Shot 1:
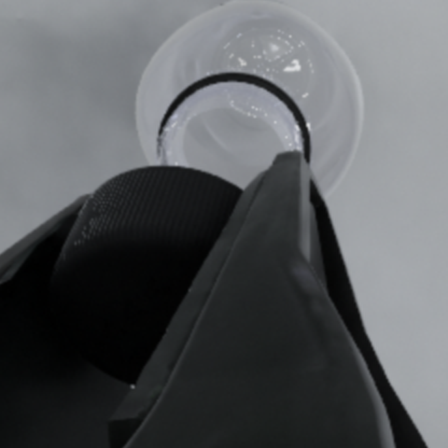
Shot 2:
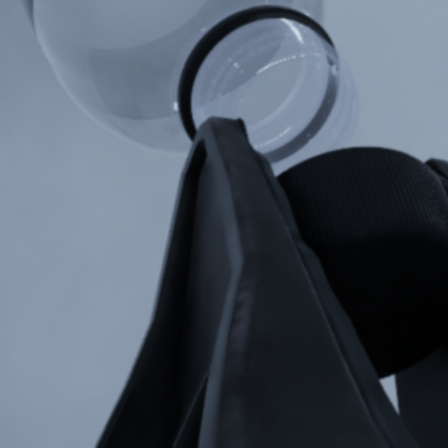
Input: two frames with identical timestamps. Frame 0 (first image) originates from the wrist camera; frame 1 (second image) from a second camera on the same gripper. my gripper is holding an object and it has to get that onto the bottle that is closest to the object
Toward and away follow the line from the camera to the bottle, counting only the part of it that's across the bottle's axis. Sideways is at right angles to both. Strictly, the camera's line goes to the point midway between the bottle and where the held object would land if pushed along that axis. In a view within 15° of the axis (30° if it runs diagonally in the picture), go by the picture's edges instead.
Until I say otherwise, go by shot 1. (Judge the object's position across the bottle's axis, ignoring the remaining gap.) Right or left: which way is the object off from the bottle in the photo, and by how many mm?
Left, 2 mm

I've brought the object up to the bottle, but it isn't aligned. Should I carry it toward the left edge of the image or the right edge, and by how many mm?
The right edge, 2 mm

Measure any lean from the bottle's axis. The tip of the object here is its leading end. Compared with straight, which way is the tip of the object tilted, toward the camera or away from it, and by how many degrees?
Toward the camera, 19°

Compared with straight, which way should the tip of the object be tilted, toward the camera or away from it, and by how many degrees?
Away from the camera, 19°

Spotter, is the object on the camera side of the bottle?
No
